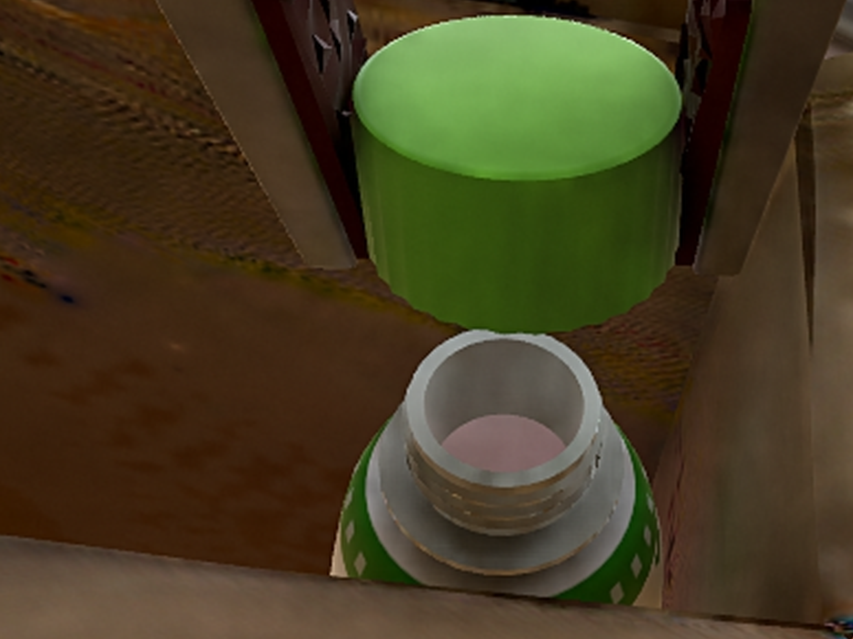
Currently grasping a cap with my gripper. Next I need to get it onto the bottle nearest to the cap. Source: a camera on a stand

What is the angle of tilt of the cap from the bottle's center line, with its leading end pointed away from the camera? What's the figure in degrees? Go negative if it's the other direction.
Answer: -12.1
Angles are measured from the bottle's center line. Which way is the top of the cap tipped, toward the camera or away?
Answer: away
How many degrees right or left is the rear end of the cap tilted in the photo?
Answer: 3.4° left.
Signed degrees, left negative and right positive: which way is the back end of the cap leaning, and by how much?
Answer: -3.4°
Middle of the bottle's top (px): (505, 402)
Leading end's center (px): (525, 233)
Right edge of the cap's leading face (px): (677, 235)
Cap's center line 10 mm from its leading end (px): (522, 147)
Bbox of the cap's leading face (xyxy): [368, 151, 678, 334]
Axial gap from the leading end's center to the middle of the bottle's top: 32.5 mm
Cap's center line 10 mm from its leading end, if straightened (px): (528, 162)
